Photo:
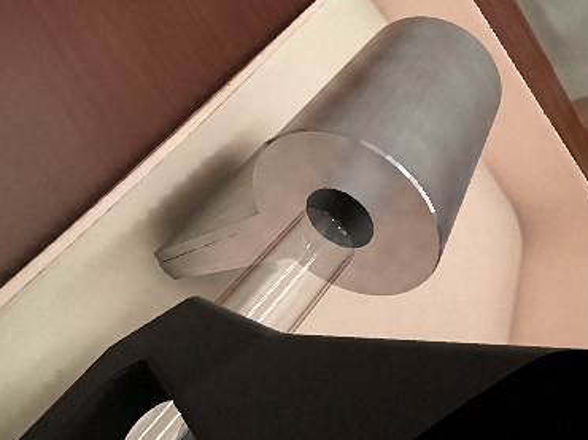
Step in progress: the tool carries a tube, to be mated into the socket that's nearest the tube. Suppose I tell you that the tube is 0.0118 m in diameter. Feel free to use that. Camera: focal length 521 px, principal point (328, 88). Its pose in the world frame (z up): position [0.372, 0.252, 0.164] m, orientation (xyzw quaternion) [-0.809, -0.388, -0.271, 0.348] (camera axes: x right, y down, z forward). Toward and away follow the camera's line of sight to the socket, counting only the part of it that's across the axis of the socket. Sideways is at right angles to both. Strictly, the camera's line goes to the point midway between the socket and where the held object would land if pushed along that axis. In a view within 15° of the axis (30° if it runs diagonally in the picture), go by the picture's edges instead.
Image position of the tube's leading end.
(326, 235)
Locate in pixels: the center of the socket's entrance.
(339, 218)
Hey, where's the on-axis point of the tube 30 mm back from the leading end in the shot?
(199, 380)
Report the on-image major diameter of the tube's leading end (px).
69 px
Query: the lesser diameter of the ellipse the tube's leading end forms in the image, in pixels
38 px
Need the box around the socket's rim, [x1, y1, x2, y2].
[306, 188, 373, 248]
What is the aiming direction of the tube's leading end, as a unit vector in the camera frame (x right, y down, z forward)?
[0.56, -0.45, 0.70]
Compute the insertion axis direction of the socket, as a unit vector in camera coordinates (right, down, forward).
[0.44, -0.46, 0.77]
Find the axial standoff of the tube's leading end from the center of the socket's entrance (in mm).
2.8 mm
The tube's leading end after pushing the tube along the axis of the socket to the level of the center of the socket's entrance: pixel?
(333, 225)
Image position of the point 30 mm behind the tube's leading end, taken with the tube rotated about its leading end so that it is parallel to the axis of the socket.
(222, 392)
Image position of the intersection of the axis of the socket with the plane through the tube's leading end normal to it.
(332, 229)
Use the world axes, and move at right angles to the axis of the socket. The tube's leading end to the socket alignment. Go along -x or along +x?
-x
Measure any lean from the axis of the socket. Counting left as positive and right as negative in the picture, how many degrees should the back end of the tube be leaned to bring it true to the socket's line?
-6.6°
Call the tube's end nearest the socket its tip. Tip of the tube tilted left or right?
Right
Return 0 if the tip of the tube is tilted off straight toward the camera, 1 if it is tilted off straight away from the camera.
0
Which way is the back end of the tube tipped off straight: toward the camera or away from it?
The back end is tipped away from the camera.
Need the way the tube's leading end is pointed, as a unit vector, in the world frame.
[0.06, 0.99, 0.12]
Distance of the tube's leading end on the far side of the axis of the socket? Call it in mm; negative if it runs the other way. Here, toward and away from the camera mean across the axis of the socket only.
+2.3
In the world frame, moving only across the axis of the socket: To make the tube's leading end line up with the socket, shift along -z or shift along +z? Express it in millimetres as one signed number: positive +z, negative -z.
+2.1
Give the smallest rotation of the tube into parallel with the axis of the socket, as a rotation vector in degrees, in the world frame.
[-7, 0, 4]
